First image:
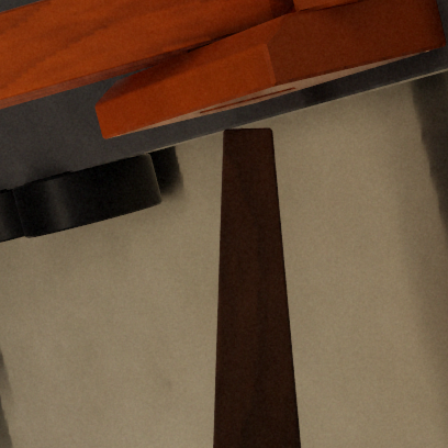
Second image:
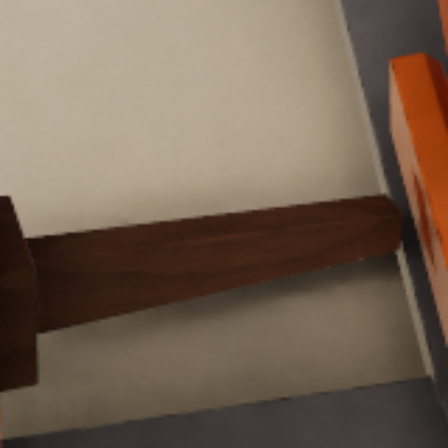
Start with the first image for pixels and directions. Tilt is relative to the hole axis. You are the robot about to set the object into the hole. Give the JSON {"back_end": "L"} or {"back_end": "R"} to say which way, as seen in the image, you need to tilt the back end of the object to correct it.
{"back_end": "R"}
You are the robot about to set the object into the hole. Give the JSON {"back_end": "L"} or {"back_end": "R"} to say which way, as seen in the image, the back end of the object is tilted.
{"back_end": "L"}
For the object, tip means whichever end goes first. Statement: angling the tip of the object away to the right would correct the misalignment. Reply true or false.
false
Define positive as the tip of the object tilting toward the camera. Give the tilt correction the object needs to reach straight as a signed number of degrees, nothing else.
17
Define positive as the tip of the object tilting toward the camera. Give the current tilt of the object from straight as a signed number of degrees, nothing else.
-17
